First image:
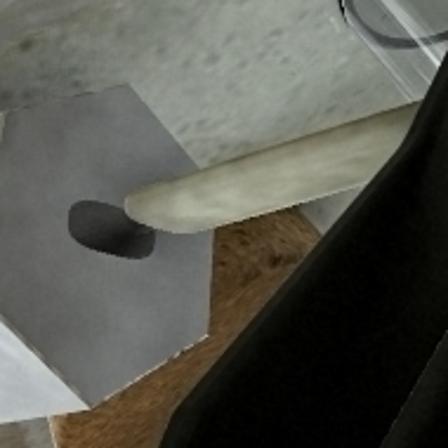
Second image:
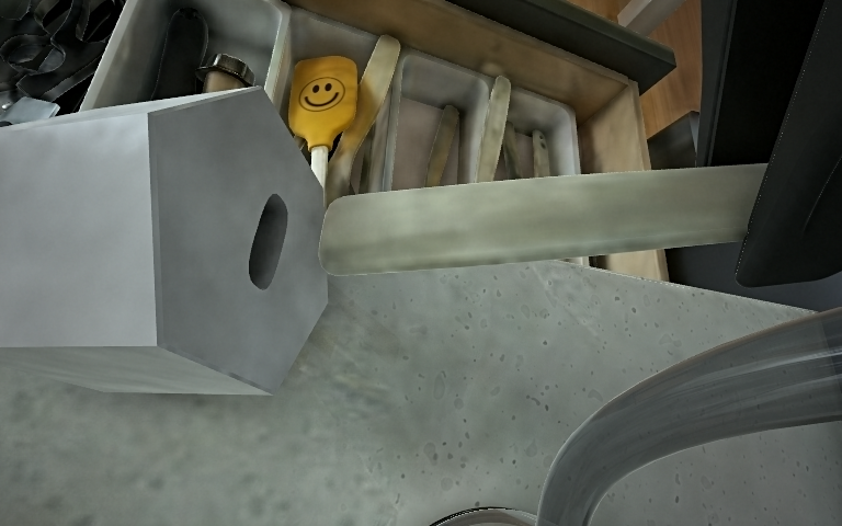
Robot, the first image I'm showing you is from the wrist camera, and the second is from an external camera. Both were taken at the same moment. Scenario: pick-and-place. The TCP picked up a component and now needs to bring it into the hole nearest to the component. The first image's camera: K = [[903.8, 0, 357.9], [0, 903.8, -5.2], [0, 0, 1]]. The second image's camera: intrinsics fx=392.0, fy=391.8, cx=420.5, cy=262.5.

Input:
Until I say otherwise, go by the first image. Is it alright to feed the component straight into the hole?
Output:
Yes. It's lined up and straight, so guide it straight in.
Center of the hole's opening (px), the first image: (113, 230)
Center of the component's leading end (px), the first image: (154, 215)
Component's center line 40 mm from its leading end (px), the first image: (317, 166)
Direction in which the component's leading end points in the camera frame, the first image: [-0.79, 0.33, 0.52]
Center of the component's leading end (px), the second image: (325, 235)
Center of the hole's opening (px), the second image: (270, 239)
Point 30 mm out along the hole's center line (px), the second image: (413, 231)
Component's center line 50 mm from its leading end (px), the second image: (590, 213)
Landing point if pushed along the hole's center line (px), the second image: (271, 239)
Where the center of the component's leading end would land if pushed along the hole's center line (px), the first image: (112, 228)
